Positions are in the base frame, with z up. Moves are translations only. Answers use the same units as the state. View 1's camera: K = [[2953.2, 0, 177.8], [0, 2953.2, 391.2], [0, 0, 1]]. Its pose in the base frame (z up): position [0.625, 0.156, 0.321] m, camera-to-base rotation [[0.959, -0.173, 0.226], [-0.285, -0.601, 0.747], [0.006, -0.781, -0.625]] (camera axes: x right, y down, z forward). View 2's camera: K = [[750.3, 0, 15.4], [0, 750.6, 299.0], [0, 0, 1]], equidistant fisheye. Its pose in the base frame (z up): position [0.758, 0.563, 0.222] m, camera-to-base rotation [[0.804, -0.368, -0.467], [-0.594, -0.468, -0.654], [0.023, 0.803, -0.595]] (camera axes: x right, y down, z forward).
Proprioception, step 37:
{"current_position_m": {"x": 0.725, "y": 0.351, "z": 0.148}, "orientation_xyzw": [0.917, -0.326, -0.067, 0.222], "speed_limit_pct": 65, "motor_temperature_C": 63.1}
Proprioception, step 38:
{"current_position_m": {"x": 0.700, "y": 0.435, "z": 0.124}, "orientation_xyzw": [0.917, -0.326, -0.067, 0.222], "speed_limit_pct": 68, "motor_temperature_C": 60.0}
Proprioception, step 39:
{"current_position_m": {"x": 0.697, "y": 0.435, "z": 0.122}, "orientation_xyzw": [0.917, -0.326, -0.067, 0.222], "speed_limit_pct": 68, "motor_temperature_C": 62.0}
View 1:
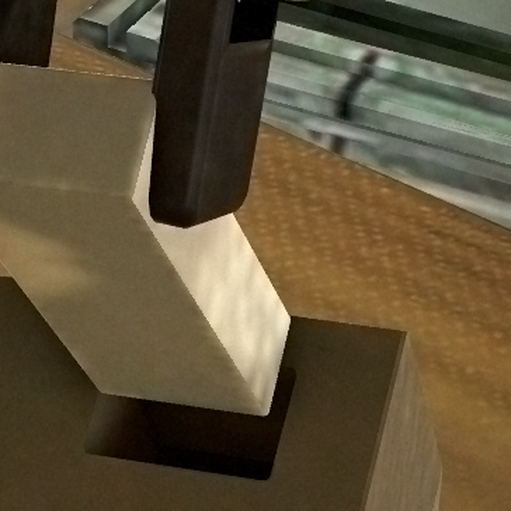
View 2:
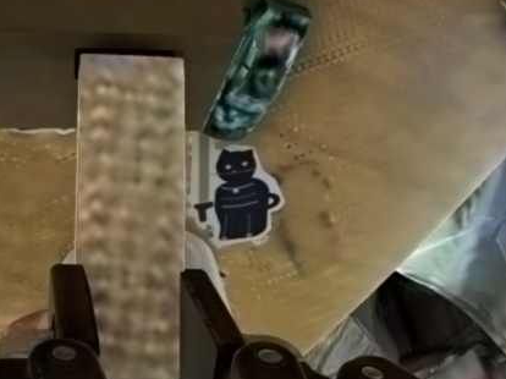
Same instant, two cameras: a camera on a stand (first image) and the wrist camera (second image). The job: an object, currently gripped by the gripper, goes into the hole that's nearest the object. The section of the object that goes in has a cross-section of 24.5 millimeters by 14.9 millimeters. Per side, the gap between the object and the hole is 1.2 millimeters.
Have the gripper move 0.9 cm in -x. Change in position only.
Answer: {"x": -0.009, "y": 0.000, "z": 0.000}

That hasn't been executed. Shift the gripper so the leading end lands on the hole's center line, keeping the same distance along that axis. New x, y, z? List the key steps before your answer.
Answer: Now at {"x": 0.697, "y": 0.435, "z": 0.122}
Move by {"x": -0.003, "y": -0.005, "z": -0.003}
x: 0.697 - 0.003 = 0.694
y: 0.435 - 0.005 = 0.430
z: 0.122 - 0.003 = 0.119
Answer: {"x": 0.694, "y": 0.430, "z": 0.119}

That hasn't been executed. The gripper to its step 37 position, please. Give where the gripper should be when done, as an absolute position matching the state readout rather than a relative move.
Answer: {"x": 0.725, "y": 0.351, "z": 0.148}

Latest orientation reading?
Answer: [0.917, -0.326, -0.067, 0.222]
